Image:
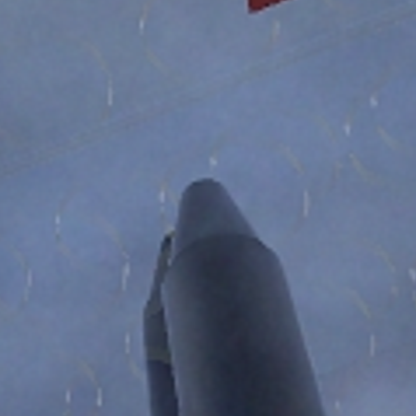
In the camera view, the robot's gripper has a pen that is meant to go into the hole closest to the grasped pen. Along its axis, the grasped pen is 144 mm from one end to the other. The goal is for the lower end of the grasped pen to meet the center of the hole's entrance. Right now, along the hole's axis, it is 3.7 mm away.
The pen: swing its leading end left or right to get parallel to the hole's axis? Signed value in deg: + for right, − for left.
3
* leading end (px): x=202, y=191
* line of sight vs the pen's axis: 35 deg
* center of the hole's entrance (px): x=235, y=205
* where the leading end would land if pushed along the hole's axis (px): x=199, y=165
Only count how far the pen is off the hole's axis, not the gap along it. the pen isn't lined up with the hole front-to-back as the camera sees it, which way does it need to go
back, away from the camera
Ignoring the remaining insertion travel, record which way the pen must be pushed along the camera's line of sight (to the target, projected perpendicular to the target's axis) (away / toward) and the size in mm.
Away, 4.5 mm
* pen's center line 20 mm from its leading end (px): x=235, y=338
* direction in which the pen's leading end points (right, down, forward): [-0.15, -0.70, 0.70]
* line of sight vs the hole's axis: 36 deg
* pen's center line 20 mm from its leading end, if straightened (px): x=221, y=340
